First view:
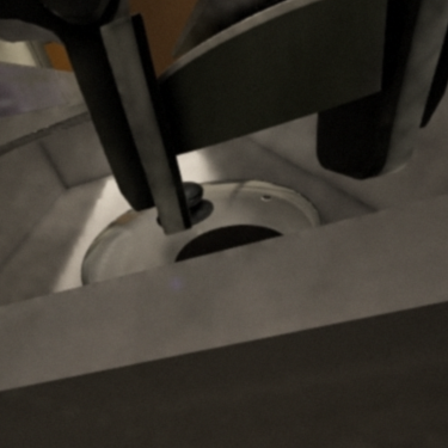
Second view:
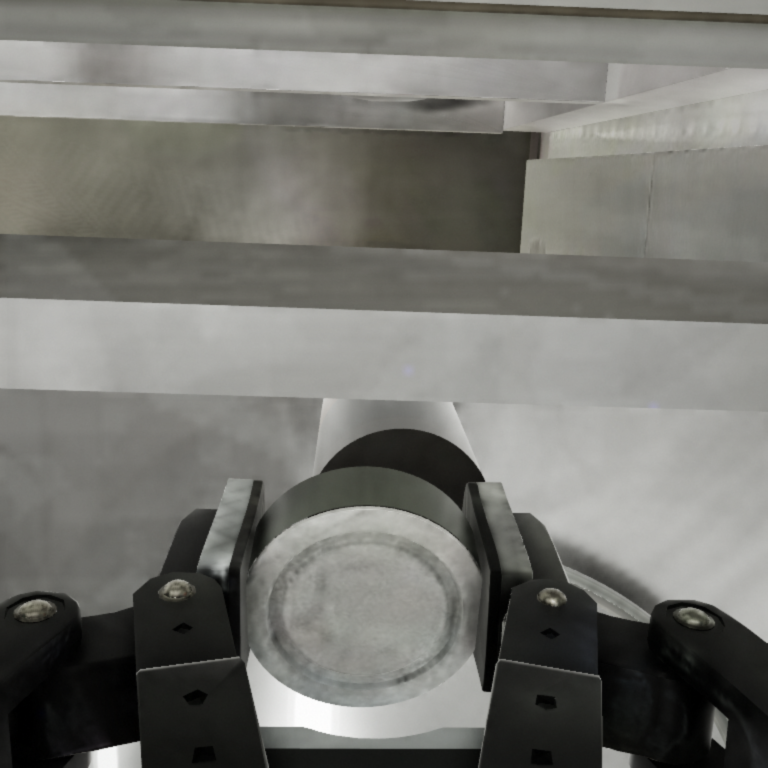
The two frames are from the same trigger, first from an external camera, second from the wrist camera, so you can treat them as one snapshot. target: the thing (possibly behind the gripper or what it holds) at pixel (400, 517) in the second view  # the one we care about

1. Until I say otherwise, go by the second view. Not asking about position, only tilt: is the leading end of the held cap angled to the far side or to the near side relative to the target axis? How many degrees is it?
Near side, 12°

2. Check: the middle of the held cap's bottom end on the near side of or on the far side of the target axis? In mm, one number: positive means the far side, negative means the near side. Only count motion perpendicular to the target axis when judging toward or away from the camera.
-6.4

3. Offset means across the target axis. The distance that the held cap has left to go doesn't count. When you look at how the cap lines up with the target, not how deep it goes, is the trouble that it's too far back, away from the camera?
No
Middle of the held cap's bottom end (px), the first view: (257, 128)
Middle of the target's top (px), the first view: (231, 256)
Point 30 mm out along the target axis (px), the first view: (218, 167)
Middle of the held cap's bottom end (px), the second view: (363, 566)
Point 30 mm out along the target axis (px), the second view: (408, 577)
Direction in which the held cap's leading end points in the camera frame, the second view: [-0.04, -0.42, 0.91]
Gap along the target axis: 37.6 mm
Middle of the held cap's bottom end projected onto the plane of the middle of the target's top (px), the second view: (361, 492)
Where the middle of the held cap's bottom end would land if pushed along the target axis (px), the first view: (262, 260)
